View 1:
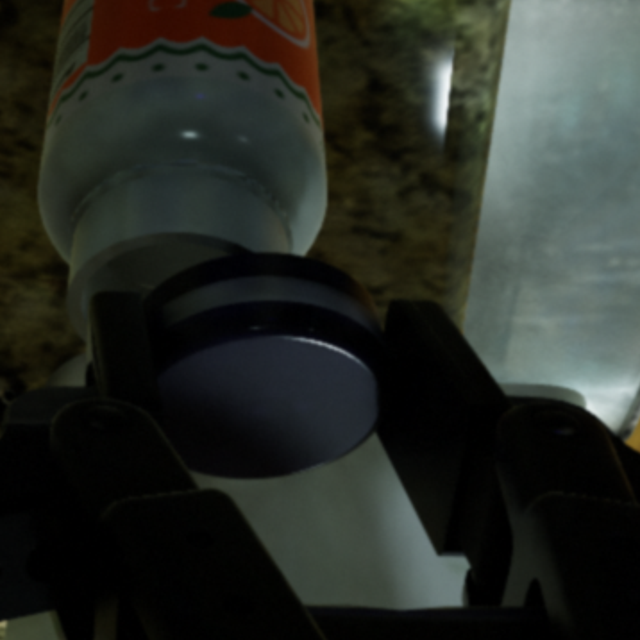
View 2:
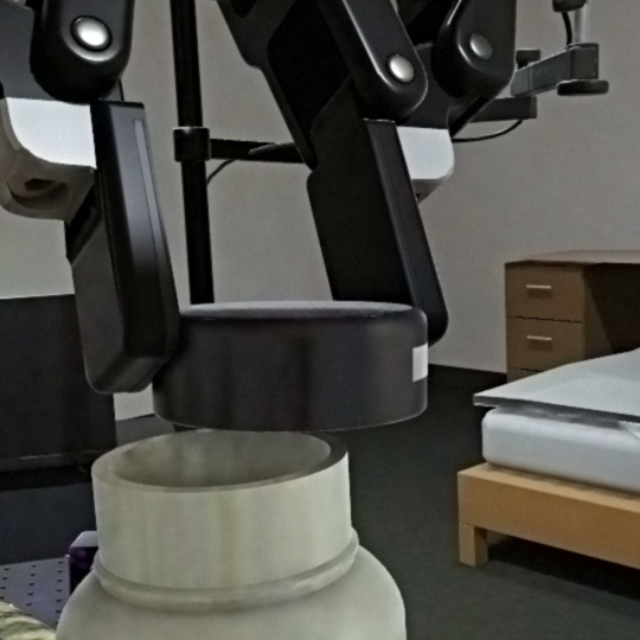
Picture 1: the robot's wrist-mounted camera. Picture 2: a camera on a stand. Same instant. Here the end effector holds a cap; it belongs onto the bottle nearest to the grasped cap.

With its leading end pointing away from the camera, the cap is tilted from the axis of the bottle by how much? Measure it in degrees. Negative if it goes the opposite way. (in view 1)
1
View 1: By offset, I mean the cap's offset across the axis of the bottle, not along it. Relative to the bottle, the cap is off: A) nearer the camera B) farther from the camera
B
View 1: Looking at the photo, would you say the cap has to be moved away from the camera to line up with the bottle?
No
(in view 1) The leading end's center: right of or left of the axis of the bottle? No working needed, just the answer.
right
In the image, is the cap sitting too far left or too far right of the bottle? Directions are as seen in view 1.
Right
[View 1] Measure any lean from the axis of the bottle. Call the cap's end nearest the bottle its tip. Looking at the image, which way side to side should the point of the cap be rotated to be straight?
Right
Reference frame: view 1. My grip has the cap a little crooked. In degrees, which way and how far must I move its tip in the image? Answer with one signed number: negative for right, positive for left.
-4°
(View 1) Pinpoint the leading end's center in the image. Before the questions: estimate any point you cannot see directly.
x=251, y=337
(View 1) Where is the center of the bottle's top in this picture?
x=177, y=309
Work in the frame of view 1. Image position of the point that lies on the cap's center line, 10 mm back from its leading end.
x=256, y=388
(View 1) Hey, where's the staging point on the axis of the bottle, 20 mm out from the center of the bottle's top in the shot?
x=173, y=411
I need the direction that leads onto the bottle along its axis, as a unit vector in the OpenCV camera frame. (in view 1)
[0.08, -0.78, 0.62]
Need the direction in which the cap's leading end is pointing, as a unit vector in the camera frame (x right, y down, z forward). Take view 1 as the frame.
[0.01, -0.77, 0.64]
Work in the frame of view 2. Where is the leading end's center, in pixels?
x=290, y=408
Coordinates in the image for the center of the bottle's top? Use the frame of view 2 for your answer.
x=221, y=455
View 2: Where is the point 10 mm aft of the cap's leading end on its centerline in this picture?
x=289, y=340
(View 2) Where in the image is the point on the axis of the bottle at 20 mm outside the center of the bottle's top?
x=210, y=315
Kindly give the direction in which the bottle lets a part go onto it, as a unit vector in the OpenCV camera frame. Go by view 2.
[0.05, 0.98, 0.18]
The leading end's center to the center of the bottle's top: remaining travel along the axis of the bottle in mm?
4.9 mm
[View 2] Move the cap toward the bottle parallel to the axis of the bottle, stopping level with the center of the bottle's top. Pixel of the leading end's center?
x=292, y=440
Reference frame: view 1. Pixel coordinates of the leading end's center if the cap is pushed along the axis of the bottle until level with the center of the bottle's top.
x=250, y=314
